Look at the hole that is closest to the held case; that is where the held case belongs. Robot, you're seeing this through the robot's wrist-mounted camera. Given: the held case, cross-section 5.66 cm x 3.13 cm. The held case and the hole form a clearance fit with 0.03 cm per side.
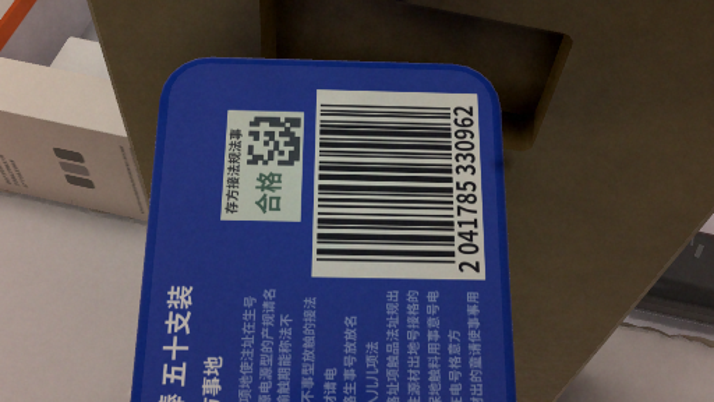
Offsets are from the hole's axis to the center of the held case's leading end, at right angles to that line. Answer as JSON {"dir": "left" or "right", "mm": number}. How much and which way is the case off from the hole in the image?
{"dir": "left", "mm": 11.8}
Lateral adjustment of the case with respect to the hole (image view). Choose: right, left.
Right
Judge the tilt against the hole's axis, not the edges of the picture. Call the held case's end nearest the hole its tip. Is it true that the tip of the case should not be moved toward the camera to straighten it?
Yes
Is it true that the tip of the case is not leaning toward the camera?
No
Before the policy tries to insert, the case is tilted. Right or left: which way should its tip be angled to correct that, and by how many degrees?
Right, 14 degrees
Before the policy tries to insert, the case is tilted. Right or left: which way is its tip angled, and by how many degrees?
Left, 14 degrees
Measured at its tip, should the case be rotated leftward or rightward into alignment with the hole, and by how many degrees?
Rightward, 14°
